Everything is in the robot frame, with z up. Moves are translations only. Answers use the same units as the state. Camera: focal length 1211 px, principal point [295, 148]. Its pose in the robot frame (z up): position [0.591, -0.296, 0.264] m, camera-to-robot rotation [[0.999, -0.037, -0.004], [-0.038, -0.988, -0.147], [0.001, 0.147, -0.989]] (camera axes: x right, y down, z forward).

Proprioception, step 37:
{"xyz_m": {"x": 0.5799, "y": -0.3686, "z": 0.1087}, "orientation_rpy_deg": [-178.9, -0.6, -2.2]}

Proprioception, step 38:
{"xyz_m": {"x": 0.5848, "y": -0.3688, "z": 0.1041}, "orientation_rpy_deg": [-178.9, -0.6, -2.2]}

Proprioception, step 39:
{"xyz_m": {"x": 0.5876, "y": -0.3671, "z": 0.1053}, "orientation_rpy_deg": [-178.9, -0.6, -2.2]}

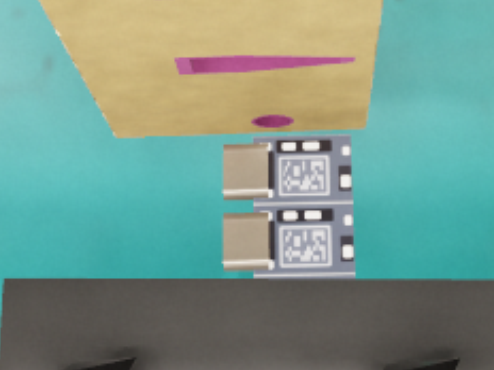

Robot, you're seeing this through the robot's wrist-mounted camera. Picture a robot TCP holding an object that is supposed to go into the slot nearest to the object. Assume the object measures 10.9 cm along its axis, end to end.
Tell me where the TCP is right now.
{"x": 0.5876, "y": -0.3671, "z": 0.1053}
